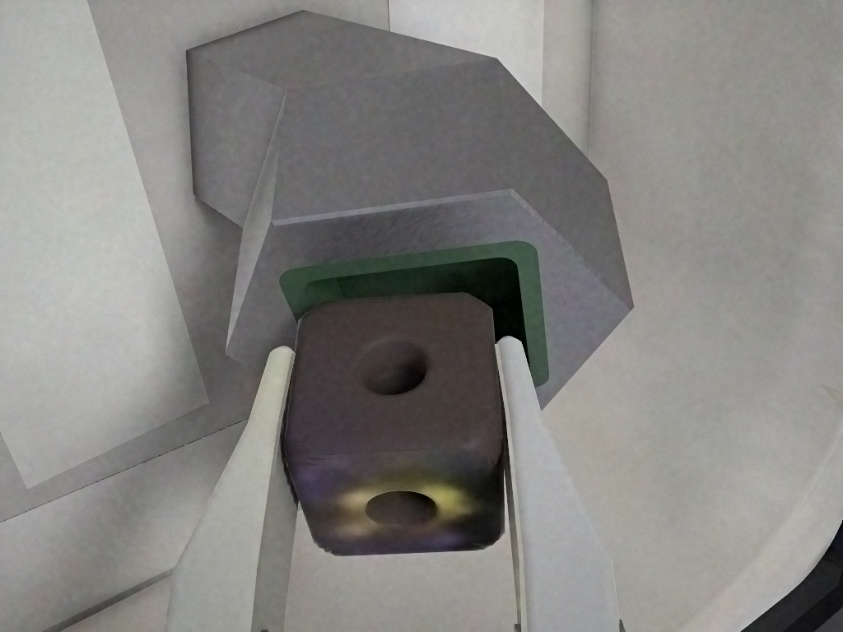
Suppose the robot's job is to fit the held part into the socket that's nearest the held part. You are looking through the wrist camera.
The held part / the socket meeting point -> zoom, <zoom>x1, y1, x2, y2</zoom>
<zoom>150, 200, 570, 620</zoom>
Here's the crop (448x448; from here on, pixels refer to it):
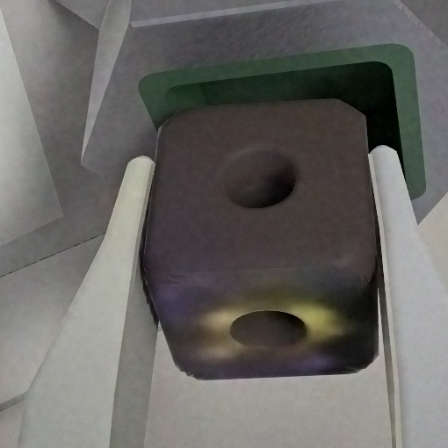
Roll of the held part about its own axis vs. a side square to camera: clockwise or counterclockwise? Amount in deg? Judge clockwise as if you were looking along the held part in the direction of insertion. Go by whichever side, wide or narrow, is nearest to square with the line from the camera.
5.8 degrees counterclockwise
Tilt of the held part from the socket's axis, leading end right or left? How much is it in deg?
0.7 degrees right
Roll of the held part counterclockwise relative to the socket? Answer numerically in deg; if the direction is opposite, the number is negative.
-4.9
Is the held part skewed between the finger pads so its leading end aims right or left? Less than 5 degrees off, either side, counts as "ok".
ok
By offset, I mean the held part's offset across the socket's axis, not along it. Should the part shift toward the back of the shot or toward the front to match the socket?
Toward the front
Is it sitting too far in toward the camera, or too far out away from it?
Too far out away from it
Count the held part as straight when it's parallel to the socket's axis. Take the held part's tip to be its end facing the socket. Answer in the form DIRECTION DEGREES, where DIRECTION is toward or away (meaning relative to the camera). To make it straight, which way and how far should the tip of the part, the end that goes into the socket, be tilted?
toward 3.9
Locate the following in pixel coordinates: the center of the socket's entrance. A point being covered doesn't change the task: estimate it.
[292, 142]
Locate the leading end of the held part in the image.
[270, 161]
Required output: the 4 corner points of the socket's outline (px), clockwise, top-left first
[159, 87], [390, 58], [407, 190], [212, 211]
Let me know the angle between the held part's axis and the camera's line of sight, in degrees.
50.2
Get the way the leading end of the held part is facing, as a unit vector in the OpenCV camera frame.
[-0.01, -0.74, 0.67]
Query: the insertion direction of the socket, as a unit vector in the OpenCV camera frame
[-0.02, -0.79, 0.62]
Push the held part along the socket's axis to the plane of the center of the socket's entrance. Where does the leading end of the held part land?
[269, 153]
